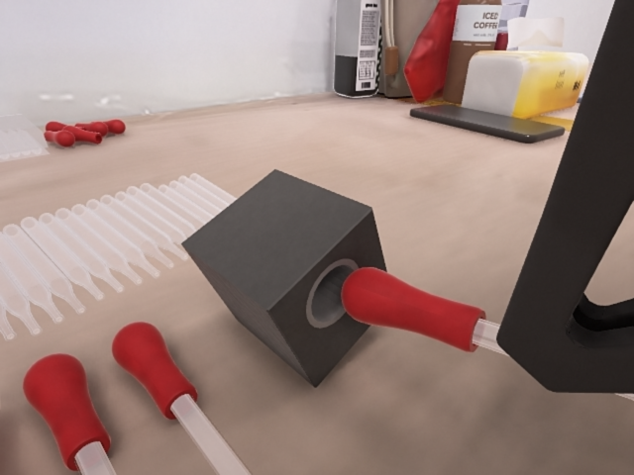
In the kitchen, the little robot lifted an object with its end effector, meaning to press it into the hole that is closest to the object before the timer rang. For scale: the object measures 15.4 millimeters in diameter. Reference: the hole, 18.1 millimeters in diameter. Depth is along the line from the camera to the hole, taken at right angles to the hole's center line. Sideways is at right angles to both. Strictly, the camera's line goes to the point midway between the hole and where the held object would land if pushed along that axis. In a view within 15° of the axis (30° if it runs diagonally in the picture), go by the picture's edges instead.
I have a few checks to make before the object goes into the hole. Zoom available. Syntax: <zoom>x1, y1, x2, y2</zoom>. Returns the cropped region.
<zoom>280, 150, 530, 400</zoom>
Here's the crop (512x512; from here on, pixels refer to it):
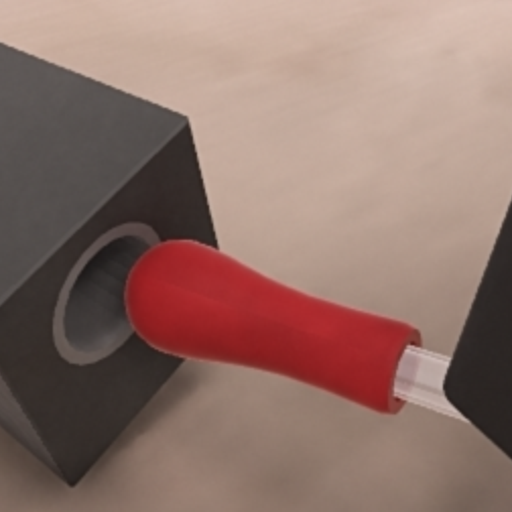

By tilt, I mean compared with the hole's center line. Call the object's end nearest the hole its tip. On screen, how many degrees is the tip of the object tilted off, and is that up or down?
10°, down

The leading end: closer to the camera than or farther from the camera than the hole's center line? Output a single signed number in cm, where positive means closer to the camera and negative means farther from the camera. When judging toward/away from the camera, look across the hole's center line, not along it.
-0.17

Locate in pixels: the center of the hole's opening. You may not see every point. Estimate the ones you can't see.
(111, 294)

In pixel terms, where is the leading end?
(136, 281)

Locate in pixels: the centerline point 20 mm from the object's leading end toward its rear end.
(264, 324)

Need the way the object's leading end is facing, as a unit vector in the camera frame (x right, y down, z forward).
[-0.76, -0.19, 0.63]

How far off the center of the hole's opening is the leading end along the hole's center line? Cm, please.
0.14 cm

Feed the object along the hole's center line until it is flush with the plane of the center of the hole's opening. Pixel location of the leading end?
(128, 277)

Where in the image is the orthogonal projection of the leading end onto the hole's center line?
(118, 299)
